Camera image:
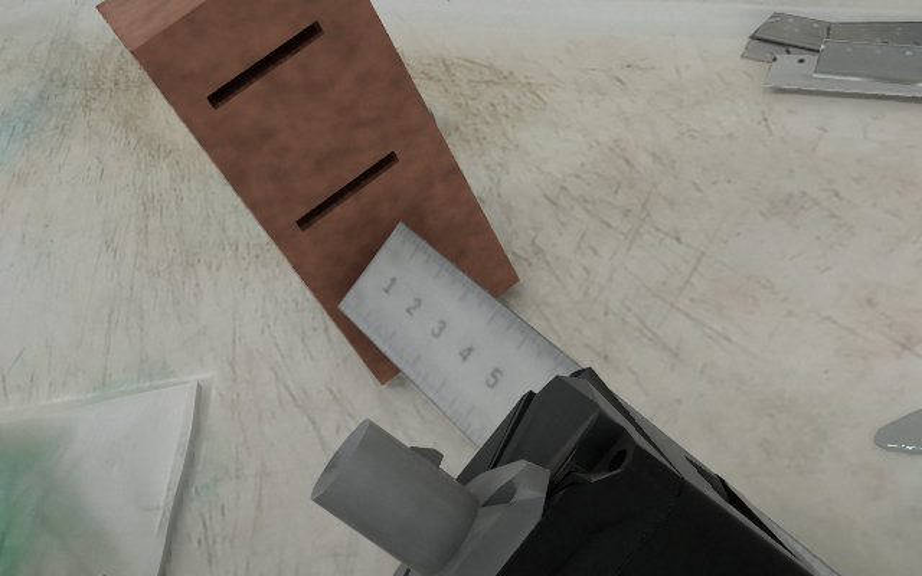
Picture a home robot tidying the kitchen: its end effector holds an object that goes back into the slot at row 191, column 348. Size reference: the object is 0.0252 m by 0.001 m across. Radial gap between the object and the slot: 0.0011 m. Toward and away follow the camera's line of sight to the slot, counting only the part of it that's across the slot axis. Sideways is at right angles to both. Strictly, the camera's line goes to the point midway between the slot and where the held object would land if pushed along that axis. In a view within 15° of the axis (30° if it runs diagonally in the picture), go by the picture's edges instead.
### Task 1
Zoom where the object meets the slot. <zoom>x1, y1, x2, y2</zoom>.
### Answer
<zoom>220, 100, 560, 440</zoom>
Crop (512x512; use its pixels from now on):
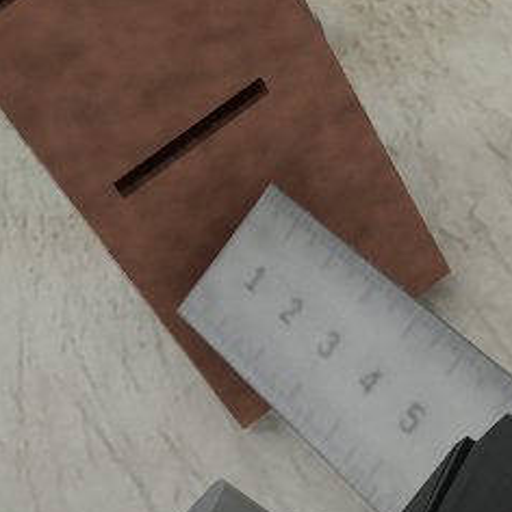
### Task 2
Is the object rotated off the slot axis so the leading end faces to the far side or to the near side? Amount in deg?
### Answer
Near side, 7 degrees
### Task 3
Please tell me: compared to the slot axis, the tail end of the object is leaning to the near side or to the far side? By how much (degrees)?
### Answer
Far side, 7 degrees
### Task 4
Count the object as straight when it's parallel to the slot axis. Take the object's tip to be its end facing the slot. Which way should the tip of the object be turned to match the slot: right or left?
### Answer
Right
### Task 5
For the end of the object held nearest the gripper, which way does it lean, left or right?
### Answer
right
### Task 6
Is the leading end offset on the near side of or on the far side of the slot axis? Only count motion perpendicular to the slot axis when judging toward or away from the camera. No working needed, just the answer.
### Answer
Far side
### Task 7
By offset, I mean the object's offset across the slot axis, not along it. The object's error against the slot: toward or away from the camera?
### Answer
Away
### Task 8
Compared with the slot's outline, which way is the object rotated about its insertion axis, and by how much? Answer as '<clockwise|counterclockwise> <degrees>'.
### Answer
counterclockwise 19
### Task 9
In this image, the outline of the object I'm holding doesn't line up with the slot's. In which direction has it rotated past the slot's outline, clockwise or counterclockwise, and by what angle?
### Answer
Counterclockwise, 19°.
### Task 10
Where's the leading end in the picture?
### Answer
[225, 248]
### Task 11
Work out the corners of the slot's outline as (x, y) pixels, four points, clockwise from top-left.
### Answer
[112, 183], [260, 76], [270, 92], [123, 199]
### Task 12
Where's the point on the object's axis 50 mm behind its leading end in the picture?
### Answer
[415, 418]
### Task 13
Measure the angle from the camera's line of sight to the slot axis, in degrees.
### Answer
32 degrees
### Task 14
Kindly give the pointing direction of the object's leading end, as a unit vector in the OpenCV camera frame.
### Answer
[-0.57, -0.47, 0.67]
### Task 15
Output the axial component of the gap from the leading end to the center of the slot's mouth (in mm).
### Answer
3 mm
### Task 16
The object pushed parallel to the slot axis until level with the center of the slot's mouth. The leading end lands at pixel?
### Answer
[217, 239]
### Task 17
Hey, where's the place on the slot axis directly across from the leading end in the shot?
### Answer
[200, 145]
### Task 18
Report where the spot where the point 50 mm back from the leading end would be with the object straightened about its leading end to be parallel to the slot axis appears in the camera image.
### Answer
[378, 413]
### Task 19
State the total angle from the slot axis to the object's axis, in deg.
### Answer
8 degrees
